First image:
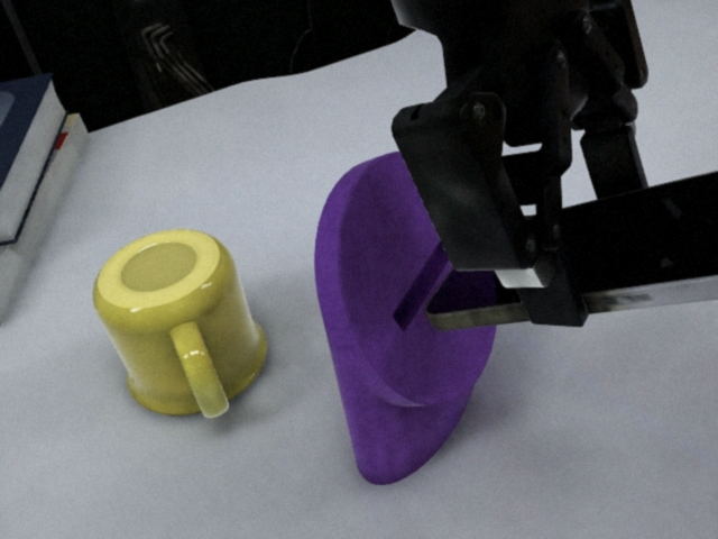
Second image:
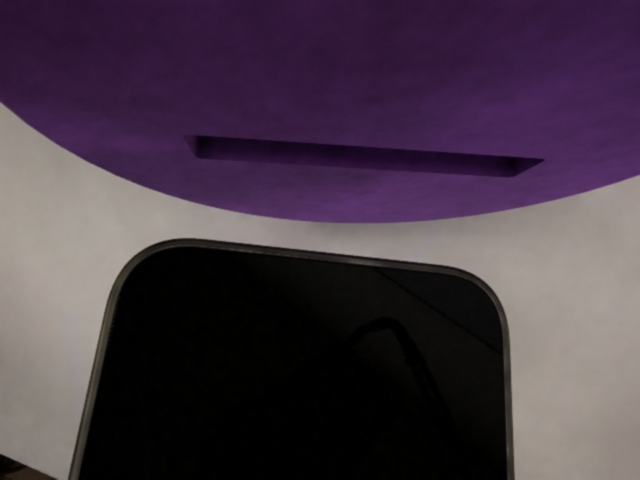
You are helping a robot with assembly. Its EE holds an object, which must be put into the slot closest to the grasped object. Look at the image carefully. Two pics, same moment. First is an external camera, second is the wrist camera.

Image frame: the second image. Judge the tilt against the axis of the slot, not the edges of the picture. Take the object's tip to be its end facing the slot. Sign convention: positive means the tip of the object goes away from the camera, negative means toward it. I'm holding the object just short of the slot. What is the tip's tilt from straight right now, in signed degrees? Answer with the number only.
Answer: 3.4
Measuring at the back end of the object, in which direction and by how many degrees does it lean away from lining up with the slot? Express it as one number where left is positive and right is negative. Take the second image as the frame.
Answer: +3.3°
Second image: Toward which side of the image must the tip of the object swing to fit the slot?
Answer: Left
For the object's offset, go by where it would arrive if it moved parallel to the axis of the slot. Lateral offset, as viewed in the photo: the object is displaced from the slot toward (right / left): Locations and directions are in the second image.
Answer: Left
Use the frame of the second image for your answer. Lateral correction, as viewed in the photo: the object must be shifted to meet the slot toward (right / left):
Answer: Right
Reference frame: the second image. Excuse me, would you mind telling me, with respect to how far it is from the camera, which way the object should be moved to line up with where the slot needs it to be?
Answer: Farther from the camera
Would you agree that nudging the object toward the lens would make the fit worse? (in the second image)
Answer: Yes
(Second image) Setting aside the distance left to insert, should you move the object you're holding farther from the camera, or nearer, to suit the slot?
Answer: Farther
